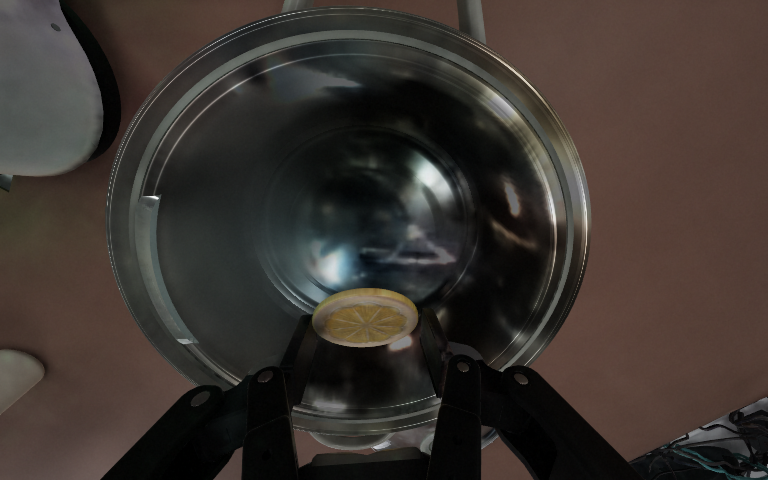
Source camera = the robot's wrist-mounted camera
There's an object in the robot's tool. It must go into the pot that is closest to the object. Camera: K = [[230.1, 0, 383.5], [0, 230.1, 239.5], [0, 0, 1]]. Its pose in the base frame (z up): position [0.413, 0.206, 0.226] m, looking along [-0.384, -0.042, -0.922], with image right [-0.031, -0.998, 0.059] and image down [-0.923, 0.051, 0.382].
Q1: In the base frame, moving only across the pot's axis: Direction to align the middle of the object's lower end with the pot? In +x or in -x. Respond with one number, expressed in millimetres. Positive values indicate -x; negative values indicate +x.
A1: -12.5

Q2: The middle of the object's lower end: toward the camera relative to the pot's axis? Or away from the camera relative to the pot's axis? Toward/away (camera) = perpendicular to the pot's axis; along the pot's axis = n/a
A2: away

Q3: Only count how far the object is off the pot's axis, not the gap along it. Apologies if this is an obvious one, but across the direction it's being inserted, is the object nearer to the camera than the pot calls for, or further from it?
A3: further

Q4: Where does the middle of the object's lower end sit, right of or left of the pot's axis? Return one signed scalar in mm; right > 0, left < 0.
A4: 0.8

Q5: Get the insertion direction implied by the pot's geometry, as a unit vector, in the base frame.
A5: [0.00, 0.00, -1.00]

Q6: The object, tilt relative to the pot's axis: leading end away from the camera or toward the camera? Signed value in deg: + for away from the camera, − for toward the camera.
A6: -20

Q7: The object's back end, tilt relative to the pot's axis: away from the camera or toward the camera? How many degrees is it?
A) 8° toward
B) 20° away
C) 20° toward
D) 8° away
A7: B

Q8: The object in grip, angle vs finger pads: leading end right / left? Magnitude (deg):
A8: Hard to tell from this view: somewhere between 14° left and 15° right. I'd look again from closer, or from another side.

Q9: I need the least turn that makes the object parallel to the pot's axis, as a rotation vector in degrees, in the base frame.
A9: [0, 20, 0]

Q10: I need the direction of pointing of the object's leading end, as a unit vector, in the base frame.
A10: [0.34, 0.00, -0.94]

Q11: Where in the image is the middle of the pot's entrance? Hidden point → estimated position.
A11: (365, 288)

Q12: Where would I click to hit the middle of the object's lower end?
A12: (366, 317)

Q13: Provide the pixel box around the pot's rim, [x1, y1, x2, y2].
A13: [160, 63, 550, 407]

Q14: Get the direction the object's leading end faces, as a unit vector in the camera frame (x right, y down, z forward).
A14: [-0.06, -0.67, 0.74]

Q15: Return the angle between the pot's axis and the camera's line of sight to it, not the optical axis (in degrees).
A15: 34°

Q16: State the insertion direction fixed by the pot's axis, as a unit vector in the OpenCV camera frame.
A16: [-0.06, -0.38, 0.92]

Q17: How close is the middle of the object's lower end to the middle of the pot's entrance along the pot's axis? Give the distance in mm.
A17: 10.6 mm

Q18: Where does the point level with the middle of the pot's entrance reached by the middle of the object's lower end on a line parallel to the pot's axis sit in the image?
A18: (366, 305)

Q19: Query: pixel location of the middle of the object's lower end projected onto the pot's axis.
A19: (365, 299)

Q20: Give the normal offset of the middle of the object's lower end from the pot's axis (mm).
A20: 12.5 mm
